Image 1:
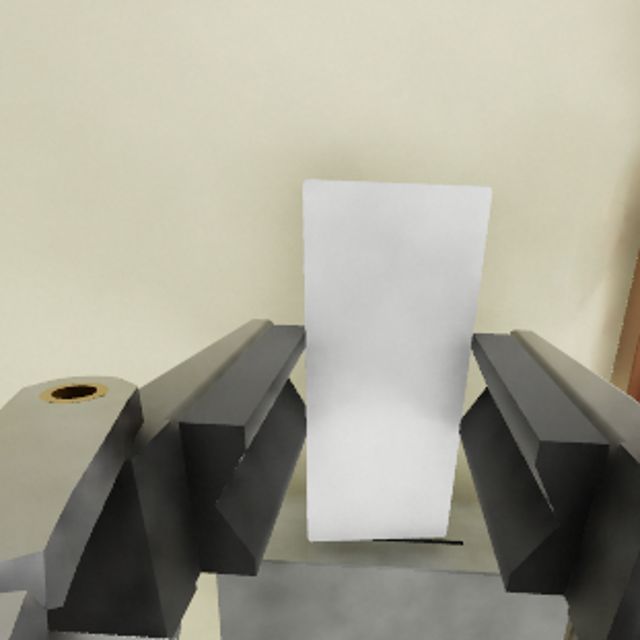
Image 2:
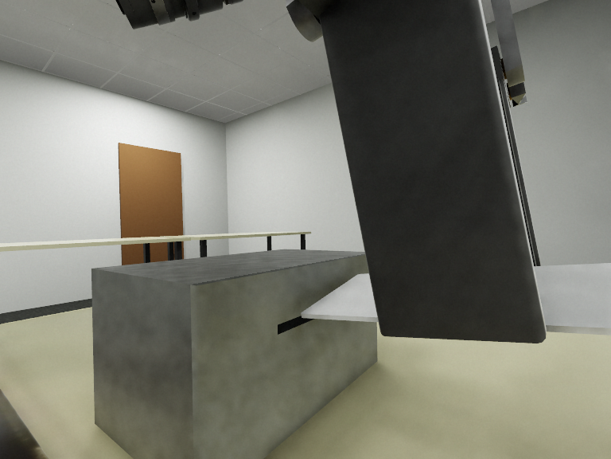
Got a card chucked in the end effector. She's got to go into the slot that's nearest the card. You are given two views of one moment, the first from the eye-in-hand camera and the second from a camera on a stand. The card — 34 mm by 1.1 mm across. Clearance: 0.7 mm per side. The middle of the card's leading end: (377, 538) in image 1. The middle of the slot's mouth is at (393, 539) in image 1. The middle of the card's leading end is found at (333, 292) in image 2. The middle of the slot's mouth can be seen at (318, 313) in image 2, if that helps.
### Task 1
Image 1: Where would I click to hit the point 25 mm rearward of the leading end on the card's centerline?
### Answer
(383, 442)
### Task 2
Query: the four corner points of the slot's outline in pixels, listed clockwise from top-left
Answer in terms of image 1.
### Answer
(325, 533), (462, 541), (463, 545), (324, 537)
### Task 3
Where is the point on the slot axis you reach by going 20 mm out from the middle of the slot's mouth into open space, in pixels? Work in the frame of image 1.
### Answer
(398, 464)
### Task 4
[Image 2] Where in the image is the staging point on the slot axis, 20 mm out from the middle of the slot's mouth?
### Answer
(383, 325)
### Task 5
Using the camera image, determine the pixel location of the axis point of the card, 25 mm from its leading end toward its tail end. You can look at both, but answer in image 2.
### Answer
(418, 292)
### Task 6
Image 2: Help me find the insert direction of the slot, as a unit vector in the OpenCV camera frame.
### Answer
[-0.80, 0.01, 0.60]
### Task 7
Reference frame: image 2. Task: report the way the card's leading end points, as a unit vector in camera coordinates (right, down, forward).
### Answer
[-0.79, 0.12, 0.60]
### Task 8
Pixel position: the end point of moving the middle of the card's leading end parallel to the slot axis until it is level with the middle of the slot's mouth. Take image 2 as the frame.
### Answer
(325, 291)
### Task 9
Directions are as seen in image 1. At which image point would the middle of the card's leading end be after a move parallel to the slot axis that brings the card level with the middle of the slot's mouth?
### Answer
(377, 548)
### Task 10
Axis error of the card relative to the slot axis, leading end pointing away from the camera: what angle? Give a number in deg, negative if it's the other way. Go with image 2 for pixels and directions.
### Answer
2
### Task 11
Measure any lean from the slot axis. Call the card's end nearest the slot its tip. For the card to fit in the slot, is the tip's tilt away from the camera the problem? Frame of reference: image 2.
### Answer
Yes
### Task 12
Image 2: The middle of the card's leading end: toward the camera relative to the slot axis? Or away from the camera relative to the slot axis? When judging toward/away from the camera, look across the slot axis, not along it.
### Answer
away
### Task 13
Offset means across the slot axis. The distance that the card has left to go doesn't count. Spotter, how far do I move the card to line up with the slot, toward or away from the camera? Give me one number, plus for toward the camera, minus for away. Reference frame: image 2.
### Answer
+2.5 mm
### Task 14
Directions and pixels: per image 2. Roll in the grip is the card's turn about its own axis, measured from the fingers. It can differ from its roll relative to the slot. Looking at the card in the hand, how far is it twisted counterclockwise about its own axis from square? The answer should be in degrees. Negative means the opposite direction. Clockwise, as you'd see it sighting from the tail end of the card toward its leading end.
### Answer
10
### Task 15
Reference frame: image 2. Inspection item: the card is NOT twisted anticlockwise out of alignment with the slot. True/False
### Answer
False
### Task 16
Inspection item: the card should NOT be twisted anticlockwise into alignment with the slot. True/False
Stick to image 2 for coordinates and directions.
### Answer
True
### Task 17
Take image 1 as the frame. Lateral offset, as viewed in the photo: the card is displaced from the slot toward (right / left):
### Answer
Left
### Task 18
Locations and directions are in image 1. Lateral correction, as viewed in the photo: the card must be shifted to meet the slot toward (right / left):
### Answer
Right
